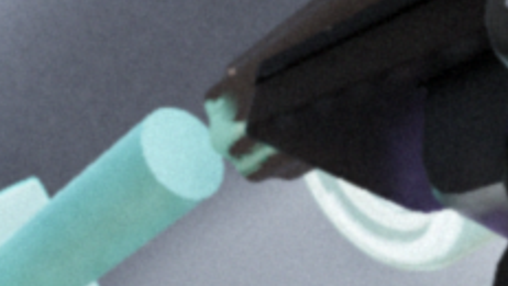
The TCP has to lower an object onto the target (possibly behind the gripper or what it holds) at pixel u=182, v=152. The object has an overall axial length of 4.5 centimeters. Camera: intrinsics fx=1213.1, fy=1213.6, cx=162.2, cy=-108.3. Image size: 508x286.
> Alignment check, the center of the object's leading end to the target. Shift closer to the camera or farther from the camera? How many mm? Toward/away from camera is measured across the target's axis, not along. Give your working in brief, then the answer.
Leading end at (264, 119), target at (182, 152)
Gap along the axis ≈ 8.2 mm
Pushed straight on, it lands at (223, 150)
Its miss has a component of 33.6 px farther from the camera
Scale that way ≈ 5.77 px/mm
Offset = 33.6 / 5.77 = 5.8 mm
=> 5.8 mm closer
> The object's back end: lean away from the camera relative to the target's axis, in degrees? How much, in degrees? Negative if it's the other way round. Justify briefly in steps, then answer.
Leading end at (264, 119)
10 mm back along its center line: (300, 96)
If it were straight, that would be at (317, 78)
The difference has a component of 20.0 px closer to the camera
At about 5.51 px/mm, that's 20.0 / 5.51 = 3.6 mm
Its back end leans asin(3.6 / 10) = 21° that way, so its leading end points farther from the camera
=> -21
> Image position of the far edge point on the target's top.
(210, 131)
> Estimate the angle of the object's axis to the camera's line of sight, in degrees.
28
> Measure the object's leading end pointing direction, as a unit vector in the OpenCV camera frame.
[-0.33, 0.41, 0.85]
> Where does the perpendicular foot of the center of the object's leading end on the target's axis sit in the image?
(223, 120)
